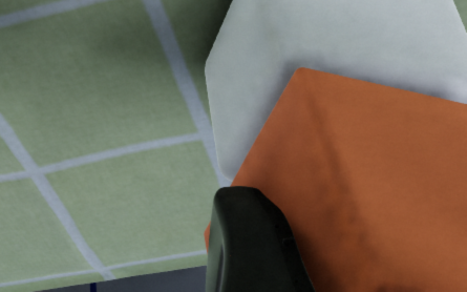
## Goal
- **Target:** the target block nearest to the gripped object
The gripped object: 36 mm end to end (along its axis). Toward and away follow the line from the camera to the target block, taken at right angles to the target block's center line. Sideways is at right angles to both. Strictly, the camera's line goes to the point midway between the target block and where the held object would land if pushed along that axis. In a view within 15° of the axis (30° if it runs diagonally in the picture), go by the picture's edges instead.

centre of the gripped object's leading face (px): x=354, y=176
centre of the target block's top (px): x=347, y=143
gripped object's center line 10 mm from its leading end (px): x=374, y=229
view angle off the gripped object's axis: 49°
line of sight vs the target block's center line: 56°
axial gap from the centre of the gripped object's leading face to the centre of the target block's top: 9.1 mm
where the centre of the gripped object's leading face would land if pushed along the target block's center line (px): x=341, y=126

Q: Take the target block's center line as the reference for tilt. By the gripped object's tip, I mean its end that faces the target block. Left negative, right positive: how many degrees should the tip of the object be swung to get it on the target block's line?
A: 5°

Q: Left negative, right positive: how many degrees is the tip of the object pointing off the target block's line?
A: -5°

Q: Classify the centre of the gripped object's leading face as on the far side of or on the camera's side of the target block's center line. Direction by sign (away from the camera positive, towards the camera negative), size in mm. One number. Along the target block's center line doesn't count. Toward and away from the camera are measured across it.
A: -4.8

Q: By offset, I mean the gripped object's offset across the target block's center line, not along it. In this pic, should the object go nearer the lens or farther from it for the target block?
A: Farther

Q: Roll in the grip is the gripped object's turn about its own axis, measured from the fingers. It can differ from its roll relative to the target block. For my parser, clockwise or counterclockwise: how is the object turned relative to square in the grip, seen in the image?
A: clockwise

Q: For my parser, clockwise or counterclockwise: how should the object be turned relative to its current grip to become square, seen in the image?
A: counterclockwise

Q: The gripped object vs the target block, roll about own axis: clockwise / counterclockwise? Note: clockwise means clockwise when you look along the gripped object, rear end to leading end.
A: clockwise

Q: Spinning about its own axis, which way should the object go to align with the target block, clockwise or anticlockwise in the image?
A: It should go anticlockwise.

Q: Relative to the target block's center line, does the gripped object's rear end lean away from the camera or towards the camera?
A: towards

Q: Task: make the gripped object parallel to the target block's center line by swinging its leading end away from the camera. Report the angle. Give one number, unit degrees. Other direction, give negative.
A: -9

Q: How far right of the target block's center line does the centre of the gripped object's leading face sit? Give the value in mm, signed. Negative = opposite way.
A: -0.3
